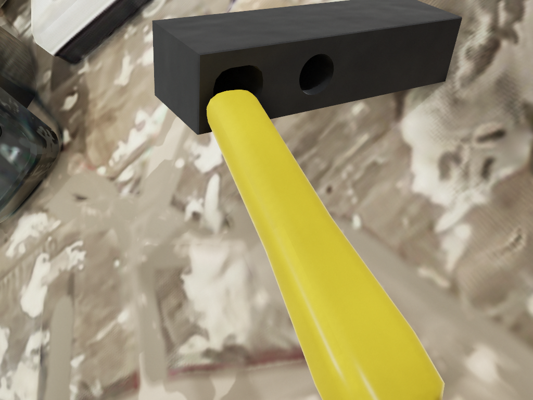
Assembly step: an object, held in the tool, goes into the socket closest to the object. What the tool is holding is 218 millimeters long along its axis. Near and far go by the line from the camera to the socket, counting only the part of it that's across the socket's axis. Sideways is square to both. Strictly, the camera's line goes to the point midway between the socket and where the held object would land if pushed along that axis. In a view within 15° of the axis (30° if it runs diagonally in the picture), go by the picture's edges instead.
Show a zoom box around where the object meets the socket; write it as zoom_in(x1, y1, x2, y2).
zoom_in(110, 20, 370, 280)
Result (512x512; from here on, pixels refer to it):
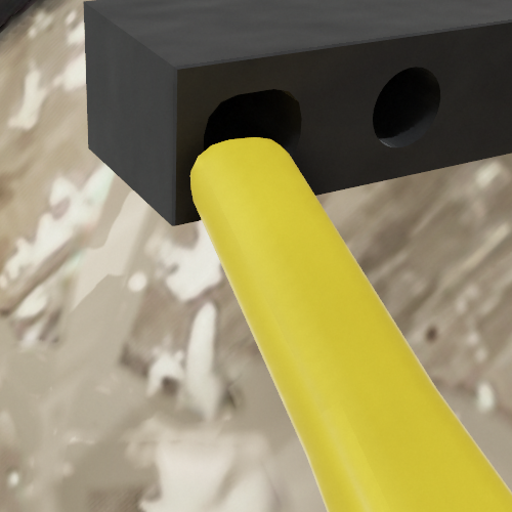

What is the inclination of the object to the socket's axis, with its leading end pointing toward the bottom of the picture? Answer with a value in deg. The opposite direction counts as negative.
-17

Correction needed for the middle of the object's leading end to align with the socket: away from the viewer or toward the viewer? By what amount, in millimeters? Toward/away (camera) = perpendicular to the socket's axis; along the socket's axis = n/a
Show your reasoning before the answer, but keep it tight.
Leading end at (236, 167), socket at (253, 135)
Gap along the axis ≈ 3.3 mm
Pushed straight in, it lands at (224, 159)
Its miss has a component of 9.2 px toward the viewer
Scale that way ≈ 5.4 px/mm
Offset = 9.2 / 5.4 = 1.7 mm
So: 1.7 mm away

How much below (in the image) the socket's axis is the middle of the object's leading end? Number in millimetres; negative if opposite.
5.2
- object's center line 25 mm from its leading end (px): (299, 289)
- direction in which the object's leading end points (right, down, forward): [-0.37, -0.74, 0.57]
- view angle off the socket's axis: 39 degrees
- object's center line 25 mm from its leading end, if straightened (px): (332, 243)
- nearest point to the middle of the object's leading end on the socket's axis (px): (265, 144)
